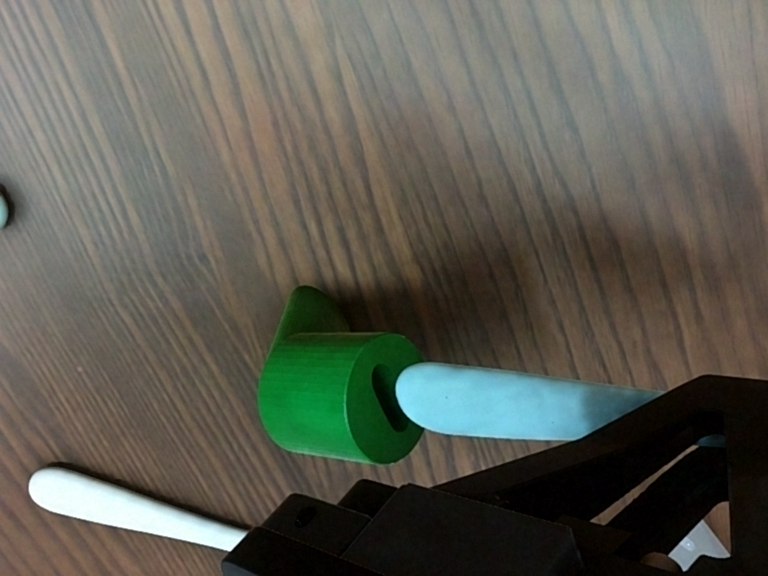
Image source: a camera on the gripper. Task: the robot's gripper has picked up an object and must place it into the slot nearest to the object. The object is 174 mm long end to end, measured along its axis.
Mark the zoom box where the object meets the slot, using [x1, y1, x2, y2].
[230, 160, 630, 560]
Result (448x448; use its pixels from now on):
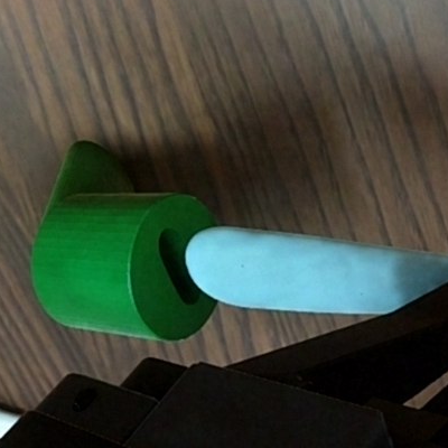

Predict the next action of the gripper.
Swing the object's tail end 6.9 degrees nearer to the camera, pivoting on its leading end. Move the object 1.1 mm toward the bottom of the picture and 11.0 mm further from the camera. Then push it straight in.
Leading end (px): (190, 263)
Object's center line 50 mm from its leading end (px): (387, 281)
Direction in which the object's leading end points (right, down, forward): [-0.82, 0.00, 0.57]
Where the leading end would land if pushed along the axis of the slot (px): (152, 260)
